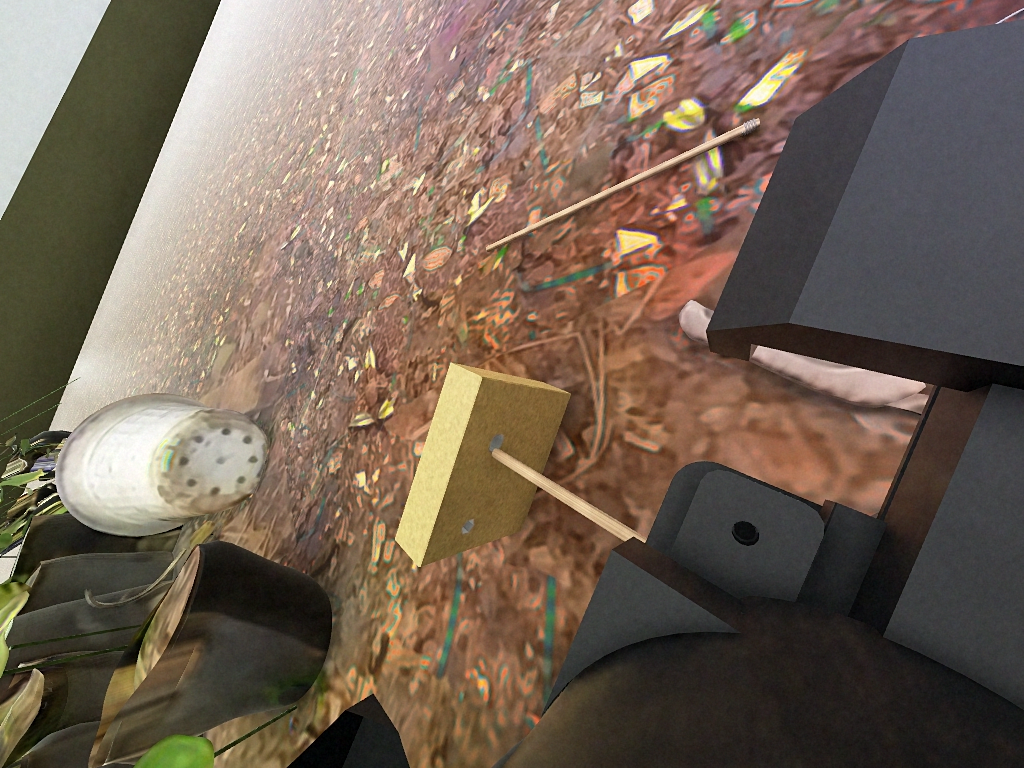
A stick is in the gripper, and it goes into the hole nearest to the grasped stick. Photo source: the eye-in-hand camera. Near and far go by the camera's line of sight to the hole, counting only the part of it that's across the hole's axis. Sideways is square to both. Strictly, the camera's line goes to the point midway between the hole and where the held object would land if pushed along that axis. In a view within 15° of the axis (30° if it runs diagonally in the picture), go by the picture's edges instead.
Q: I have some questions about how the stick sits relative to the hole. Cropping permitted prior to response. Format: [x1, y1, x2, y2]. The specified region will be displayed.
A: [460, 400, 560, 500]
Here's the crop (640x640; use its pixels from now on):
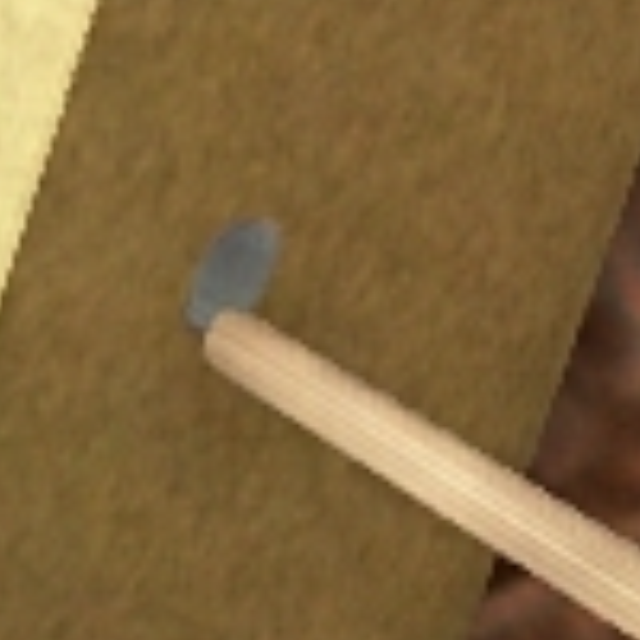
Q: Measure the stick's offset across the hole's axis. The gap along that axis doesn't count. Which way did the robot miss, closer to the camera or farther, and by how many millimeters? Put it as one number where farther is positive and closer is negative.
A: -2.5 mm
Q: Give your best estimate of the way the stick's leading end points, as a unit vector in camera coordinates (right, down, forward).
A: [-0.72, -0.31, 0.62]
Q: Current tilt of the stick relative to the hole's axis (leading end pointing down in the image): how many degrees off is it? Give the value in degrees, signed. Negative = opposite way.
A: +0.6
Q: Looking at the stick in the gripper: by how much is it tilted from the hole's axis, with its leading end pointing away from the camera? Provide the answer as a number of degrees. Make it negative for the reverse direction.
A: +0.4
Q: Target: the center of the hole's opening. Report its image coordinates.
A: (232, 277)
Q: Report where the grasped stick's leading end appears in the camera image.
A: (221, 334)
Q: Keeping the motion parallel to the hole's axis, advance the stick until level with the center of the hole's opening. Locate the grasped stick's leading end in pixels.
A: (189, 313)
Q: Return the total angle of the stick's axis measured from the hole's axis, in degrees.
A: 0.7°
